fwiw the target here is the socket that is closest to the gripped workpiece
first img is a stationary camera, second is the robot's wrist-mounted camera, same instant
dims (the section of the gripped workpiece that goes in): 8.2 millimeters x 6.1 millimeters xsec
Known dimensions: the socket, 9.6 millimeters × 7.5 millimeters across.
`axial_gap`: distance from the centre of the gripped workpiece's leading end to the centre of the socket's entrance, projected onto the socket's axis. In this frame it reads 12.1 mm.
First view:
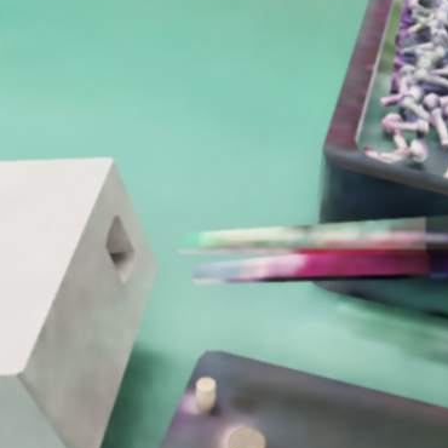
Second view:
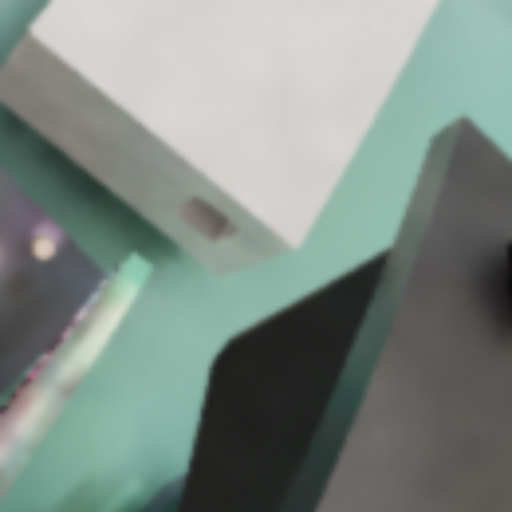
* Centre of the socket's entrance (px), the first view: (120, 249)
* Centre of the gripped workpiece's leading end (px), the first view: (186, 259)
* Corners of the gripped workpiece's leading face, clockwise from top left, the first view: (180, 233), (196, 269), (193, 284), (176, 249)
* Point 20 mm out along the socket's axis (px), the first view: (245, 245)
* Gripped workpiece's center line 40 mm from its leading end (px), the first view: (445, 245)
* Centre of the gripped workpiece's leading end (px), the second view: (134, 266)
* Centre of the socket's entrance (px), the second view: (205, 220)
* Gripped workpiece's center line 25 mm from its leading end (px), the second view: (22, 424)
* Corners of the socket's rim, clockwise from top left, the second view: (171, 210), (199, 195), (242, 230), (212, 243)
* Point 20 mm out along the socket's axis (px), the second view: (124, 339)
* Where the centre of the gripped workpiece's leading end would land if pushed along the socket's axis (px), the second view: (183, 194)
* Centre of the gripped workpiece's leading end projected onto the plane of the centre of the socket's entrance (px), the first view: (108, 262)
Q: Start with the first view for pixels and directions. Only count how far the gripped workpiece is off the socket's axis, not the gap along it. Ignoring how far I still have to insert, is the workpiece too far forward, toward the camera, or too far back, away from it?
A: It's too far forward.
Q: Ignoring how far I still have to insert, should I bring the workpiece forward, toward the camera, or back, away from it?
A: I should bring it back.
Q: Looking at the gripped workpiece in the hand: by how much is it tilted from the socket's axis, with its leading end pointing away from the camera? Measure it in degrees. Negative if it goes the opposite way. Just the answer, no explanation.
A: 1
